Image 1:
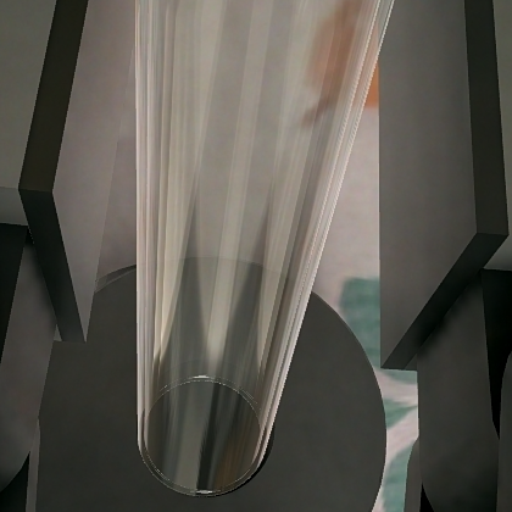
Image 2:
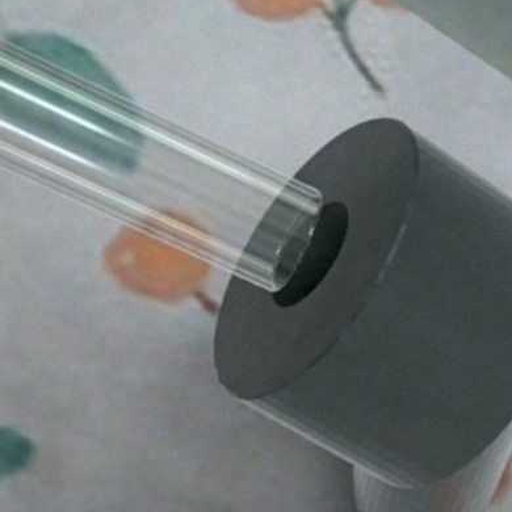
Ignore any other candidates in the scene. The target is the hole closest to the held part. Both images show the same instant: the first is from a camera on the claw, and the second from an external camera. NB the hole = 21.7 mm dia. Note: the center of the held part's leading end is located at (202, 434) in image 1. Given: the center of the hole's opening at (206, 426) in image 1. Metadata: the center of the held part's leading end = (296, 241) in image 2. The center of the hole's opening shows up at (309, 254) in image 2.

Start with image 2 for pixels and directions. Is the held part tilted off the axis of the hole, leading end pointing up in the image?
yes
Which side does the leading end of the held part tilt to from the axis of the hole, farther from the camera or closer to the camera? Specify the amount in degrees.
closer, 11°
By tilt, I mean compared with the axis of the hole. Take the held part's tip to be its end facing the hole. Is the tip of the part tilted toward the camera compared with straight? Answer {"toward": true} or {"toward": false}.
{"toward": true}
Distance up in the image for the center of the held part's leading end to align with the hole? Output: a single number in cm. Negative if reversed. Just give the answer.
-0.06
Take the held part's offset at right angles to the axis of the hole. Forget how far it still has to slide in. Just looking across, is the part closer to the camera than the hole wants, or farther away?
closer
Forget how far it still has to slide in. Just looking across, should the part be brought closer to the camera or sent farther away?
farther away
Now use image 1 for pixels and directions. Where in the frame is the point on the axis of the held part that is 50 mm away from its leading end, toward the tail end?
(227, 253)
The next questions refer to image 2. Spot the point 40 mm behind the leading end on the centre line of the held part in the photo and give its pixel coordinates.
(88, 144)
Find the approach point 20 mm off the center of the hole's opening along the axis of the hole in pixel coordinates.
(220, 198)
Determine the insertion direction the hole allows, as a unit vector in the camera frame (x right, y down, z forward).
[0.75, 0.47, 0.47]
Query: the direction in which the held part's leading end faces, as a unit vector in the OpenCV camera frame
[0.87, 0.40, 0.29]
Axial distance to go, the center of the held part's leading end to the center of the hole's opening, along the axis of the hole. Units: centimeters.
0.43 cm
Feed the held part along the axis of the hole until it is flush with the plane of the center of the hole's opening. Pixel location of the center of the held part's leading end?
(315, 253)
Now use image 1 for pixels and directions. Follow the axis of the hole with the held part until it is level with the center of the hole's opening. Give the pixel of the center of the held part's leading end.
(201, 439)
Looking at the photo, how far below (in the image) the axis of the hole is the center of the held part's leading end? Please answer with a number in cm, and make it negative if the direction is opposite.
0.20
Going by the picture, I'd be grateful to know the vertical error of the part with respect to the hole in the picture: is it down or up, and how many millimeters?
Down, 2.0 mm
